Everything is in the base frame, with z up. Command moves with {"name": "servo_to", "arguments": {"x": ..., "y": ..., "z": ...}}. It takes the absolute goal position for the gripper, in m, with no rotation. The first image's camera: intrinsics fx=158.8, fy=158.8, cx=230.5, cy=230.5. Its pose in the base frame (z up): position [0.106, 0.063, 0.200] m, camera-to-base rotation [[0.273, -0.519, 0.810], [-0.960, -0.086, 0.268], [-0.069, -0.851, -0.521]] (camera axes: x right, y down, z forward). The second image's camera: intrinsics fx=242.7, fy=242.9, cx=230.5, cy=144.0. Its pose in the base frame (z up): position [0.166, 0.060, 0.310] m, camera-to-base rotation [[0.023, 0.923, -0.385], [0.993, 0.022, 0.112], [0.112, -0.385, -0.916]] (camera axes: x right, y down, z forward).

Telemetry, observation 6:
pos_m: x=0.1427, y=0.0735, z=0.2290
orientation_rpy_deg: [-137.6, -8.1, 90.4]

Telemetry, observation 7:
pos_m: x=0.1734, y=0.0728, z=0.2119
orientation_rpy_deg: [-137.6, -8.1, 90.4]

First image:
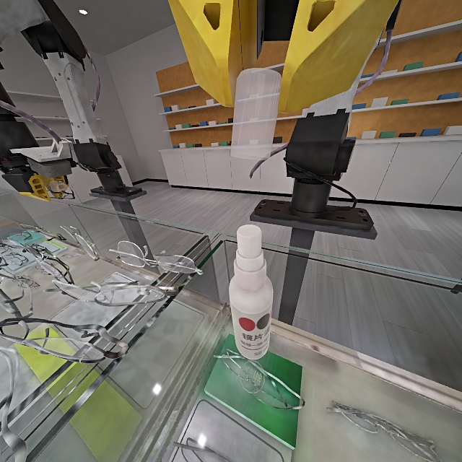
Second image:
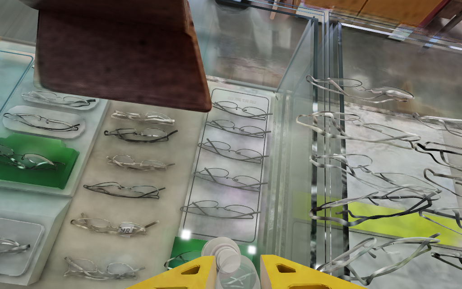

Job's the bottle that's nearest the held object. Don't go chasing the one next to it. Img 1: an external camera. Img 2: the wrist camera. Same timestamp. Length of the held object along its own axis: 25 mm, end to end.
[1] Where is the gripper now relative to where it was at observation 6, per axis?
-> x=0.0307, y=-0.0007, z=-0.0171
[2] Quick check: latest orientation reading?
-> [-137.6, -8.1, 90.4]
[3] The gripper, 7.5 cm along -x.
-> {"name": "servo_to", "arguments": {"x": 0.0984, "y": 0.0728, "z": 0.2119}}
